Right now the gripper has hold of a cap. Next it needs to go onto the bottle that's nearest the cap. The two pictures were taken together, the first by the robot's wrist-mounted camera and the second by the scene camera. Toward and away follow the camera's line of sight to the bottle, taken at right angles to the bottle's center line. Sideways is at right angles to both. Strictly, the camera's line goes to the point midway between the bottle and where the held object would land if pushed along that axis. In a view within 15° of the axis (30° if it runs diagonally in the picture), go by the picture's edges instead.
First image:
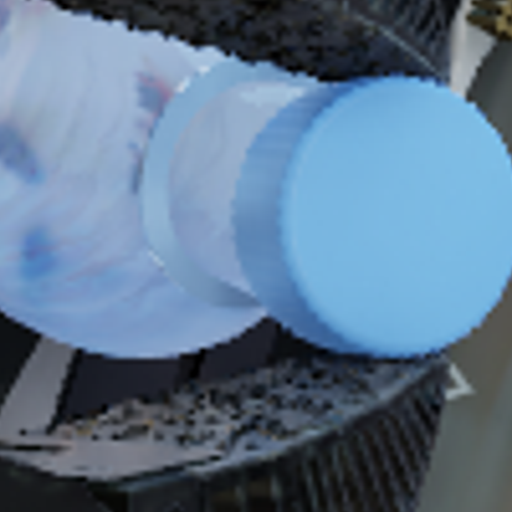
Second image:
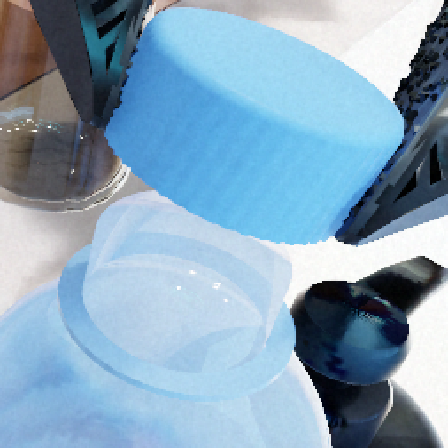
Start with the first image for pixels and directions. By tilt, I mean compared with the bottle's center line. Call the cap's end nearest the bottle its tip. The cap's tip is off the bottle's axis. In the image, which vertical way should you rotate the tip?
Up

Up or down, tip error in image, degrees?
Down 8°

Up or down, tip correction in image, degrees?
Up 8°

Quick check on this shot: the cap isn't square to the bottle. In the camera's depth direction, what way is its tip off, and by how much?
Away from the camera, 11°

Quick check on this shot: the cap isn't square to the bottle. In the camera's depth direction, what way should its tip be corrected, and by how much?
Toward the camera, 11°
